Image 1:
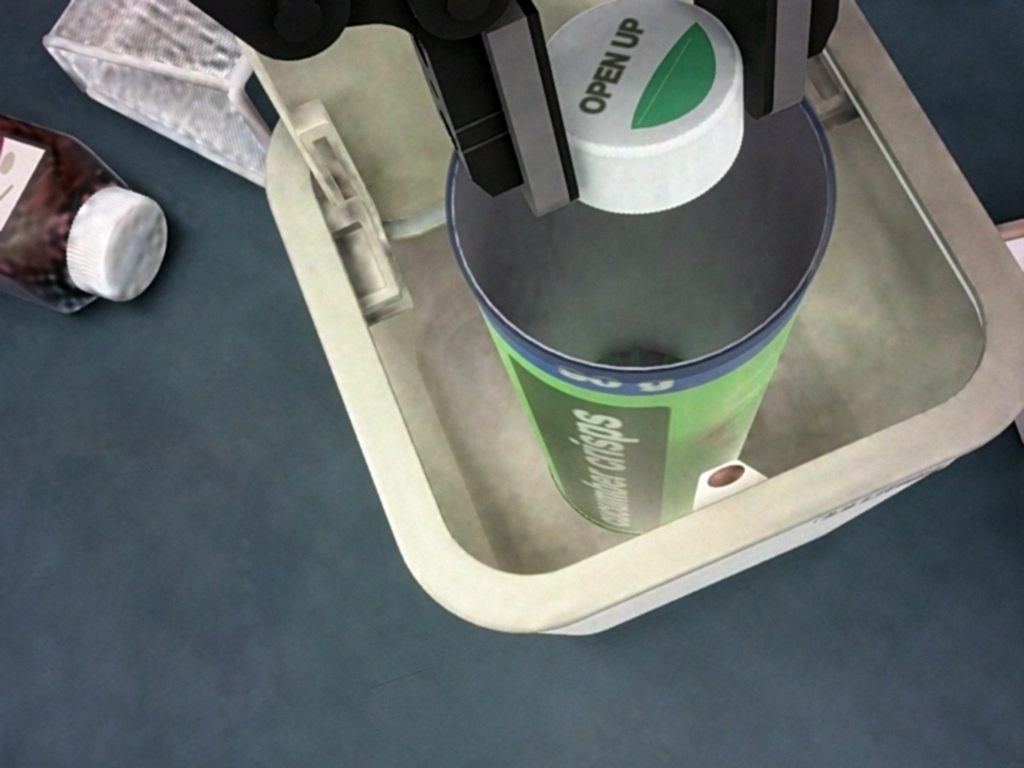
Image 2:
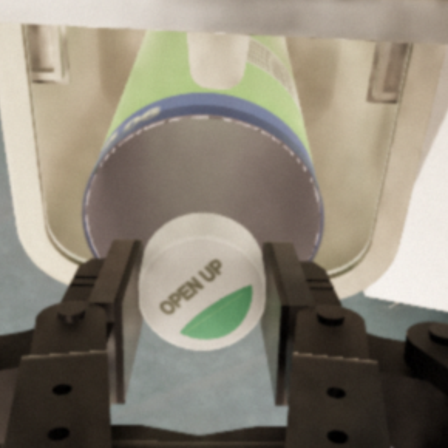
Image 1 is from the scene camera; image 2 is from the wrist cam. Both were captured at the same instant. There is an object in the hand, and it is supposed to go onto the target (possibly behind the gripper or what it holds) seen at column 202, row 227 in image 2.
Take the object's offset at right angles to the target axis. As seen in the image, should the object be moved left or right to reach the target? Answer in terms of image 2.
Left
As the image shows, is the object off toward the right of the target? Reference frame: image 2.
Yes
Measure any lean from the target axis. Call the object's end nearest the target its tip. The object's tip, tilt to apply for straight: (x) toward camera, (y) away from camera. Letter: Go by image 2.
x
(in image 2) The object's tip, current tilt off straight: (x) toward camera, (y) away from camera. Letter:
y
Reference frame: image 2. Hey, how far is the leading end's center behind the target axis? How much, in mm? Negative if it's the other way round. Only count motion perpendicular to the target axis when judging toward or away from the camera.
0.4
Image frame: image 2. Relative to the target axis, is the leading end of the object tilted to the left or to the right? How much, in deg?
Left, 1°
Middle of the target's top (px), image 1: [636, 185]
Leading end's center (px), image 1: [641, 133]
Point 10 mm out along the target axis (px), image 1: [636, 158]
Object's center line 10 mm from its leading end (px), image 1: [636, 88]
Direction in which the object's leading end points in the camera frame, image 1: [0.18, 0.45, 0.87]
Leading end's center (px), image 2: [202, 269]
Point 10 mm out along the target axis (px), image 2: [201, 248]
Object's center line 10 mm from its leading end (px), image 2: [202, 288]
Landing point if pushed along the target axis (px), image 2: [205, 228]
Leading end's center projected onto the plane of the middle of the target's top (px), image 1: [641, 186]
